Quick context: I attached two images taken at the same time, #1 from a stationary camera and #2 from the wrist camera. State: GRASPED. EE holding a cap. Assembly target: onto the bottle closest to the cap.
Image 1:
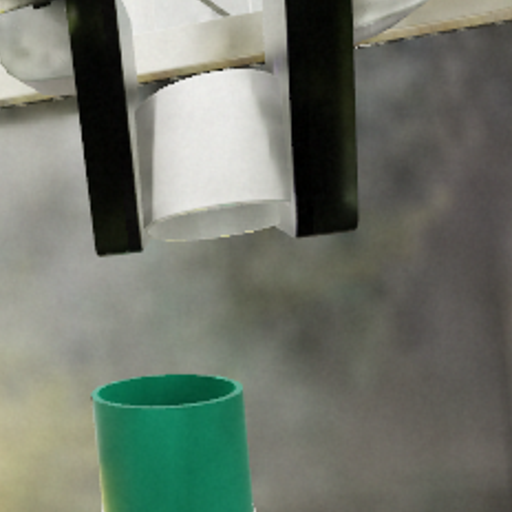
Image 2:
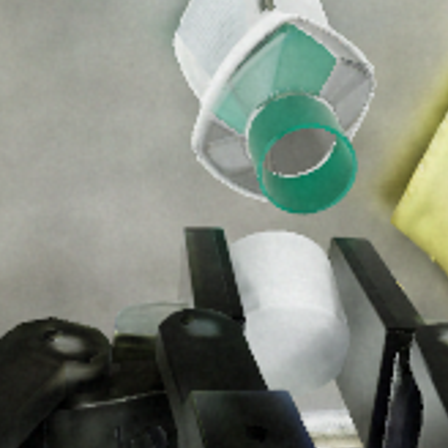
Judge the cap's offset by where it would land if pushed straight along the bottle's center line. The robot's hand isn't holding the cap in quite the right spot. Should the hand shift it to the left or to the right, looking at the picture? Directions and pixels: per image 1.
It should shift it to the left.
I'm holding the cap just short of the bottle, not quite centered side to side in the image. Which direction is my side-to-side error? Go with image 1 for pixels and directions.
Rightward.
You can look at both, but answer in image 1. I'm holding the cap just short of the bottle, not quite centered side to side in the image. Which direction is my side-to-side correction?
Leftward.
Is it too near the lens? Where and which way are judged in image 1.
No
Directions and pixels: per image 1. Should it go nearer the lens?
Yes
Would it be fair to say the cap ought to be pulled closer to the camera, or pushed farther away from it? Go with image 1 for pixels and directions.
pulled
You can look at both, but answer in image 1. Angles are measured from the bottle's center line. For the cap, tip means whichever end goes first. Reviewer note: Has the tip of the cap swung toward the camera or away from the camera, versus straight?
The tip has swung 10° toward the camera.
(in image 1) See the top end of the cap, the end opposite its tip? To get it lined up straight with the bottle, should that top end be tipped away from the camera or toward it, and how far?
Toward the camera, 10 degrees.
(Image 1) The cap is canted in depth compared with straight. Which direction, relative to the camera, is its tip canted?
Toward the camera
